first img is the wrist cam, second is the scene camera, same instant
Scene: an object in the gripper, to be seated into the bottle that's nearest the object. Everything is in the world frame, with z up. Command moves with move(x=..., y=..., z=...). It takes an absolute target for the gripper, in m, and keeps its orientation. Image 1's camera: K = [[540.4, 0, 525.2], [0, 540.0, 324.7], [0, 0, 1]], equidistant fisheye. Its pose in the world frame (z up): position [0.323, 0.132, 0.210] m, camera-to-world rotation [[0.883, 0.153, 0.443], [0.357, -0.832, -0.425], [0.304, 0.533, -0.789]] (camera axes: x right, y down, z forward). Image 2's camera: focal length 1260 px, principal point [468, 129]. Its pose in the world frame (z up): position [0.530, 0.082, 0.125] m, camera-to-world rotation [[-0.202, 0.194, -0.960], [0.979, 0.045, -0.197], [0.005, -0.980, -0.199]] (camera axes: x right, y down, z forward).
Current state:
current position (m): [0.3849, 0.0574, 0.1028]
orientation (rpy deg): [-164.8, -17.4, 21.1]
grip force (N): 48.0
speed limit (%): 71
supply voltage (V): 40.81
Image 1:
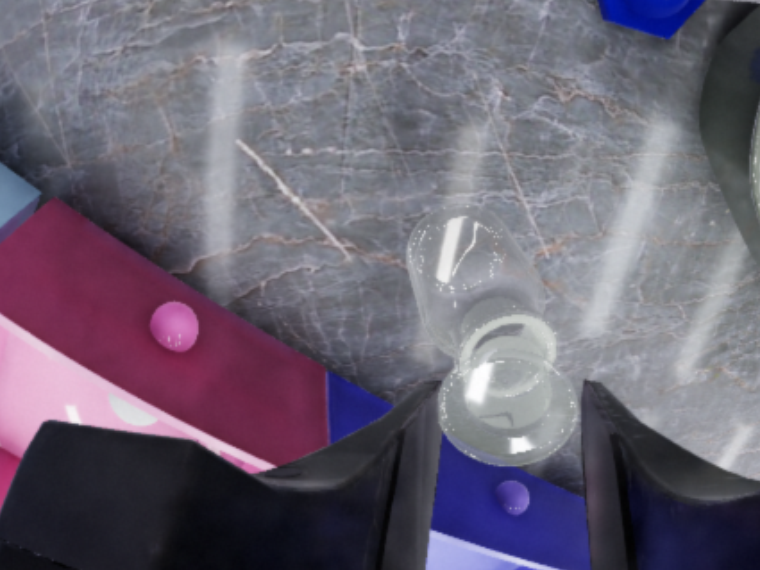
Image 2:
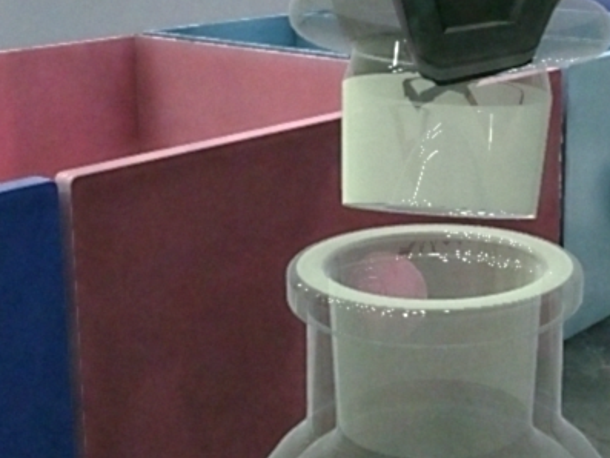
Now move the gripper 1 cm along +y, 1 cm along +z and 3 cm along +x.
move(x=0.4149, y=0.0674, z=0.1128)
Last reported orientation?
[-164.8, -17.4, 21.1]
